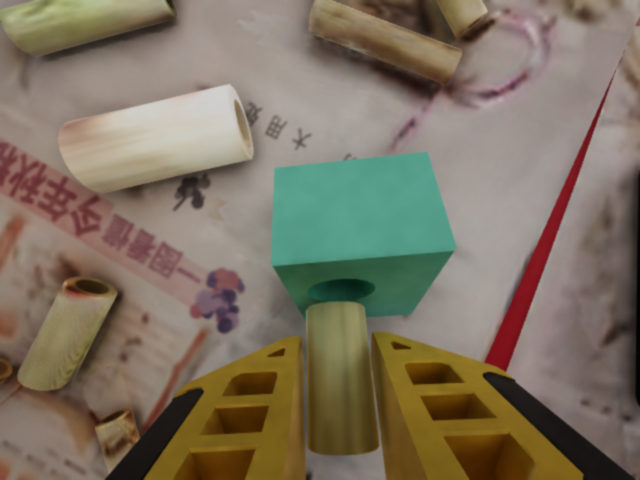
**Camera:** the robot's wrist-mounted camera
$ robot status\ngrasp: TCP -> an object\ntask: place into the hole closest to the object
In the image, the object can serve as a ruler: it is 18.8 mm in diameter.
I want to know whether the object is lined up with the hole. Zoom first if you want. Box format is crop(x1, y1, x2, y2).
crop(160, 180, 460, 480)
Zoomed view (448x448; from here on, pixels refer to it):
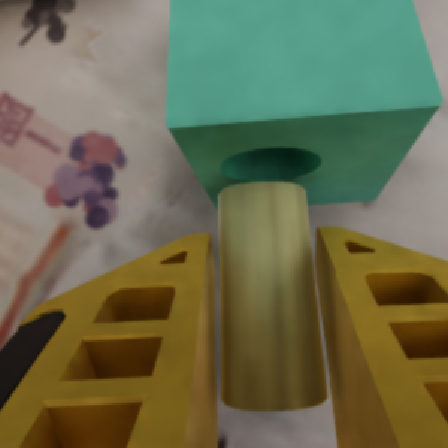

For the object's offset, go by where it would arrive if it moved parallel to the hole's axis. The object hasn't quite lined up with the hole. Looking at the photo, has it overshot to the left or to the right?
It has overshot to the left.

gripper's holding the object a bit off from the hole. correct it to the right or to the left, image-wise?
to the right

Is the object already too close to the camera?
No

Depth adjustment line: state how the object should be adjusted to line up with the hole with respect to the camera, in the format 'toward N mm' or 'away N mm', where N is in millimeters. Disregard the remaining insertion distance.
toward 11.1 mm

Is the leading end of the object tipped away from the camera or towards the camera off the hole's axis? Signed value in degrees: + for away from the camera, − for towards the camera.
-2

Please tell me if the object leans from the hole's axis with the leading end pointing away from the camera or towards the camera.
Towards

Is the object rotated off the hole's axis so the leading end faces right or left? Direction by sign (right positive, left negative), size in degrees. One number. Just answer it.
1
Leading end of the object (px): x=261, y=191
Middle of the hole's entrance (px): x=270, y=166
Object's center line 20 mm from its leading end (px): x=267, y=293
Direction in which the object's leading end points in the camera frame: [-0.04, -0.89, 0.45]
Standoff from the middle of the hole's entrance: 0.18 cm
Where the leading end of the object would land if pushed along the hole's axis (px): x=260, y=183
